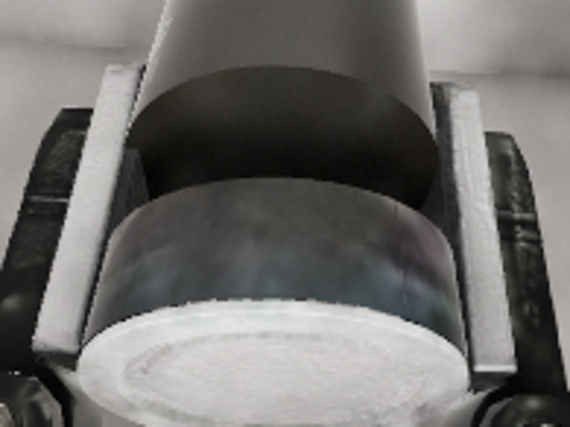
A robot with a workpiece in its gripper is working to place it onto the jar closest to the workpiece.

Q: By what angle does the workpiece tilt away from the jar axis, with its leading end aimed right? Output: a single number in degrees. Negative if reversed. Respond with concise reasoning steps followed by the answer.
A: Leading end at (281, 271)
10 mm back along its center line: (276, 363)
If it were straight, that would be at (275, 362)
The difference has a component of 1.2 px right
At about 9.34 px/mm, that's 1.2 / 9.34 = 0.1 mm
Its rear end leans asin(0.1 / 10) = 1° that way, so its leading end points left
Answer: -1
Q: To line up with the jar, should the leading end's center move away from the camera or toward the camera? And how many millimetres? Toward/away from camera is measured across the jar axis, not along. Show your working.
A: Leading end at (281, 271), jar at (282, 174)
Gap along the axis ≈ 11.3 mm
Pushed straight on, it lands at (286, 189)
Its miss has a component of 14.7 px away from the camera
Scale that way ≈ 4.38 px/mm
Offset = 14.7 / 4.38 = 3.4 mm
Answer: Toward, 3.4 mm
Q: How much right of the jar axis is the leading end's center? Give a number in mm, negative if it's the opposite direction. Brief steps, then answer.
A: Leading end at (281, 271), jar at (282, 174)
Gap along the axis ≈ 11.3 mm
Pushed straight on, it lands at (286, 189)
Its miss has a component of 5.4 px right
Scale that way ≈ 7.7 px/mm
Offset = 5.4 / 7.7 = 0.7 mm
Answer: +0.7
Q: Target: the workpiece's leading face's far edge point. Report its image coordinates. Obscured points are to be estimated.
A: (276, 337)
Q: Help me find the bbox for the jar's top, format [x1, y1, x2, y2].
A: [122, 66, 440, 251]
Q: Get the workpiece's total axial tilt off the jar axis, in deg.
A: 1°
